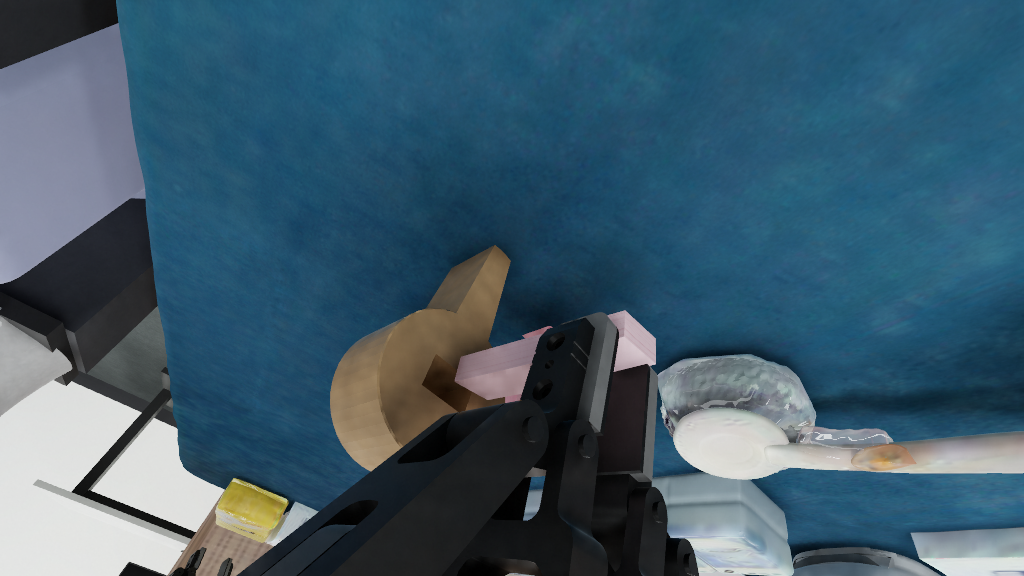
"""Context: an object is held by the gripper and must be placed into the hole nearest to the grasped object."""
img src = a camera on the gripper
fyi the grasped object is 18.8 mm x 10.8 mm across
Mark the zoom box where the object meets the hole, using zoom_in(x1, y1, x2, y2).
zoom_in(420, 290, 590, 460)
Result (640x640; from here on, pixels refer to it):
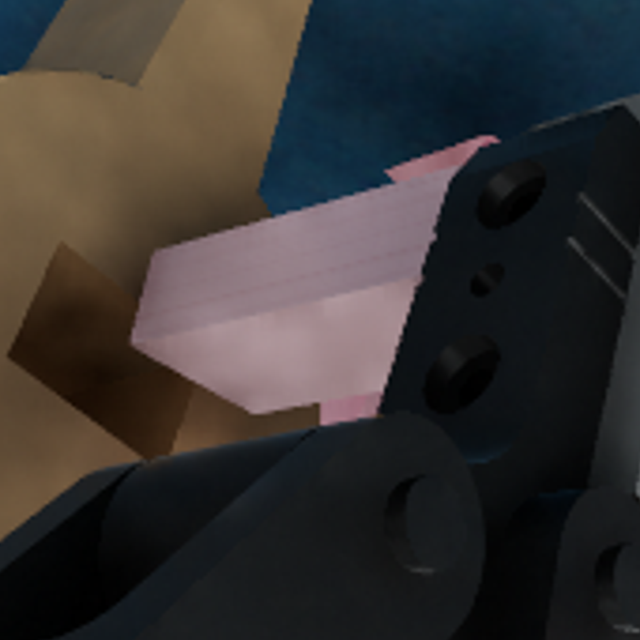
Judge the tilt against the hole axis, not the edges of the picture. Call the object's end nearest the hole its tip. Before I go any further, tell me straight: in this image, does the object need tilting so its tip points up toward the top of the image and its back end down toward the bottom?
No
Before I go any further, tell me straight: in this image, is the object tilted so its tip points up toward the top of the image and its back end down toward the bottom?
Yes
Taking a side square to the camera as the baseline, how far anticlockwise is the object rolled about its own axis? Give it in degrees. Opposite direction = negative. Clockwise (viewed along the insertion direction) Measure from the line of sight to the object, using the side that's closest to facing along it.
-33.3
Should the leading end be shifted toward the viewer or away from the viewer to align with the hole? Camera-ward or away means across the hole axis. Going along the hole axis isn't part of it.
toward
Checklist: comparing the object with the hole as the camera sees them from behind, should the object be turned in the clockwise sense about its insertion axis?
Yes
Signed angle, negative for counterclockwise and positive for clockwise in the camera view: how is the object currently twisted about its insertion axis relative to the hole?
-9.4°
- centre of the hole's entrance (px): x=111, y=356
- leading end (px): x=204, y=333
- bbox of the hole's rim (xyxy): [6, 239, 206, 473]
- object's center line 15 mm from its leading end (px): x=302, y=311
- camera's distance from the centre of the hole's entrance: 18.5 cm
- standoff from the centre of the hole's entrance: 3 mm
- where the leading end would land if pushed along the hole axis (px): x=187, y=338
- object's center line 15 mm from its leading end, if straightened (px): x=301, y=305
